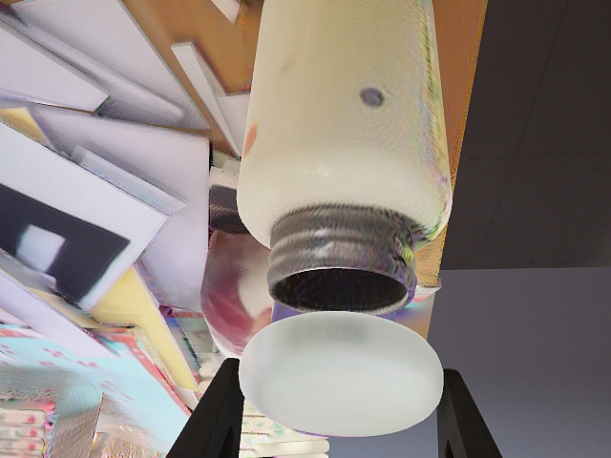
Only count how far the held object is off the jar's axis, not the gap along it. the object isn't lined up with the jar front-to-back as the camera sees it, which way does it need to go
back, away from the camera

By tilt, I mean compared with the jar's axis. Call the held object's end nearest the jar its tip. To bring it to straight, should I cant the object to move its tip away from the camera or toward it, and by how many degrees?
Tip toward the camera, 12°
